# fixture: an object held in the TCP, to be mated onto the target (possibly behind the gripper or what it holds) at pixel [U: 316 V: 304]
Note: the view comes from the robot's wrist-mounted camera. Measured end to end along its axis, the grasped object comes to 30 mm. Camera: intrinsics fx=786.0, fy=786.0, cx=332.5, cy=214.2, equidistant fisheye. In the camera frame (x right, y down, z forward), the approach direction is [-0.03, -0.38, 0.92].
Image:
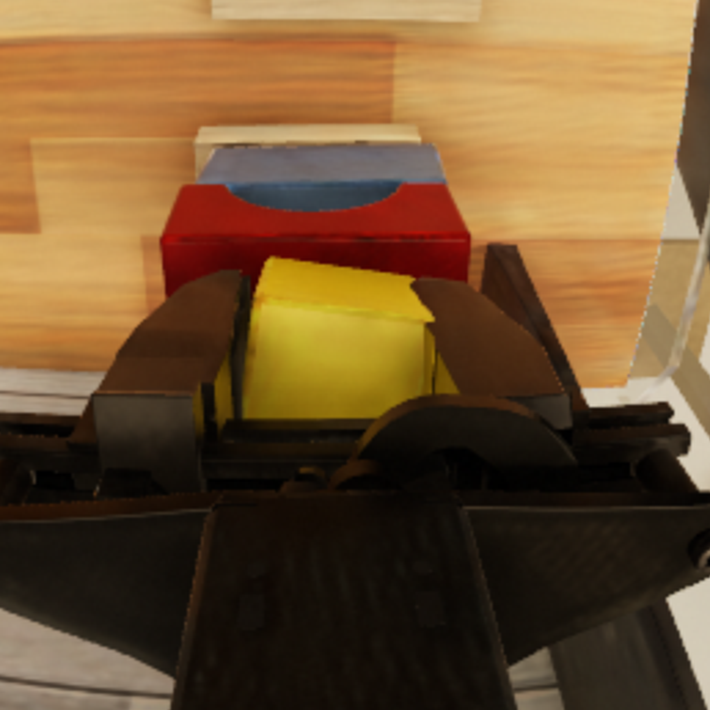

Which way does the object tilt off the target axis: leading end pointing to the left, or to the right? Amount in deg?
0°

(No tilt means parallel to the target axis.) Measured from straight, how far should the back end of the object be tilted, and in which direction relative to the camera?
15°, away from the camera

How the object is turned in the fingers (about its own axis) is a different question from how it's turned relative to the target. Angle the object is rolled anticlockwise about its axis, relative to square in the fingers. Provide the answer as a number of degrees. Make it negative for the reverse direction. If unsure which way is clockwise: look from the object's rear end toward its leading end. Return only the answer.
-9

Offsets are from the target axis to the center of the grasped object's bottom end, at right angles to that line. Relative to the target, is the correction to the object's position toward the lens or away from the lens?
Toward the lens

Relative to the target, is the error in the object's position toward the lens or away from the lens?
Away from the lens

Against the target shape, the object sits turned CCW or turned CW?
CW

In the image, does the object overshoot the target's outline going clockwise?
Yes.
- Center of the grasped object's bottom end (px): (330, 339)
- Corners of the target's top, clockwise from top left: (157, 236), (473, 233), (462, 363), (172, 367)
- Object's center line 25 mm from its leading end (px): (333, 383)
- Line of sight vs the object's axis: 17°
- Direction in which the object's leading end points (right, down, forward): [-0.02, -0.13, 0.99]
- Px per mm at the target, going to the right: 5.0
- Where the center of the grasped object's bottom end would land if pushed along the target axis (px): (329, 320)
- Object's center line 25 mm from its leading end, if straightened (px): (334, 417)
